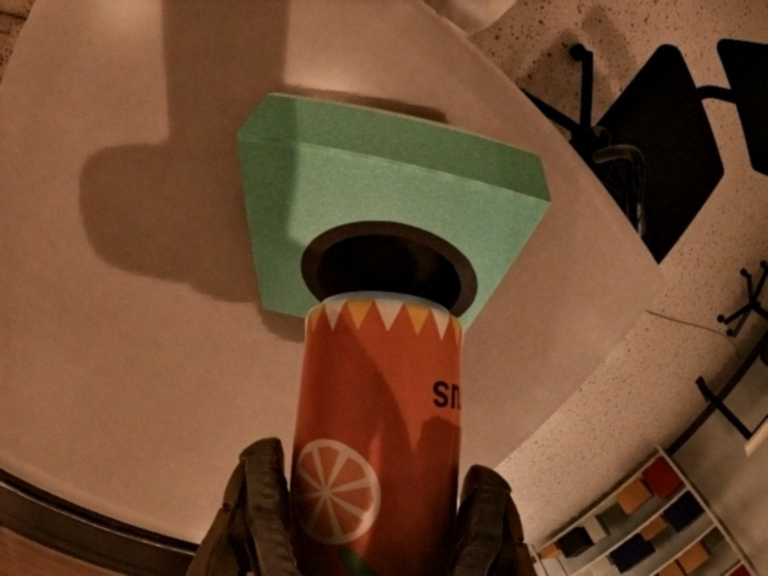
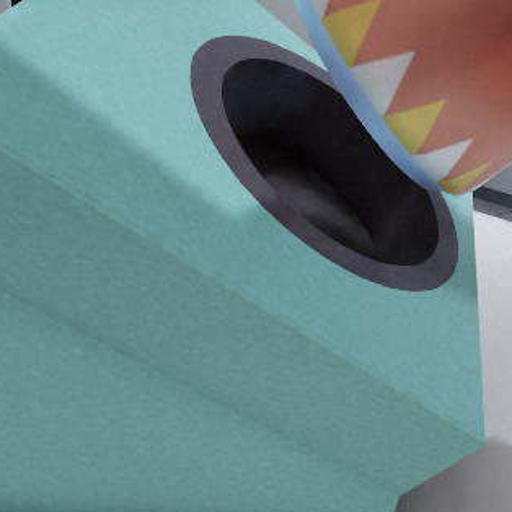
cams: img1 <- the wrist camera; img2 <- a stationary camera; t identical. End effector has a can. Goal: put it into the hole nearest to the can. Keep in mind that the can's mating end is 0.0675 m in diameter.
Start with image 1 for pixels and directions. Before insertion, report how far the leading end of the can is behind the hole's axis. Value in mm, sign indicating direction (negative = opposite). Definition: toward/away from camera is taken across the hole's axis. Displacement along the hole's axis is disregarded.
-5.2
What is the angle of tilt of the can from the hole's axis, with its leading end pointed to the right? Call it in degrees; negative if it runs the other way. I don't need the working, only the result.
-6
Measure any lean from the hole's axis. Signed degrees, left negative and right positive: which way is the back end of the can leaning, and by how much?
+6°
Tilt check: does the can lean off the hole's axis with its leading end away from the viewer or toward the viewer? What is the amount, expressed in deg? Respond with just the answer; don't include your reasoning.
15° toward
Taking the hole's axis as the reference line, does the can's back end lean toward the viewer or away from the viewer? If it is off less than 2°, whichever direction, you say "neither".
Away
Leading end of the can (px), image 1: [384, 311]
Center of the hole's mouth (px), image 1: [387, 285]
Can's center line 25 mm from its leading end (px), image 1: [381, 368]
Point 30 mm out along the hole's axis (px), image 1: [378, 341]
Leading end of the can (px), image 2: [368, 91]
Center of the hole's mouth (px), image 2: [341, 159]
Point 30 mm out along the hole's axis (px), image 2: [417, 64]
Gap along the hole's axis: 17.9 mm
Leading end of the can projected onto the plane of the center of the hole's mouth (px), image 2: [325, 146]
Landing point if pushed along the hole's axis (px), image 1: [390, 279]
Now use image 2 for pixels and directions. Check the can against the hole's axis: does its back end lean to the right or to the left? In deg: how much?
13° right
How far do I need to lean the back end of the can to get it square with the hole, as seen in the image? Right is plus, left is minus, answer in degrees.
-13°
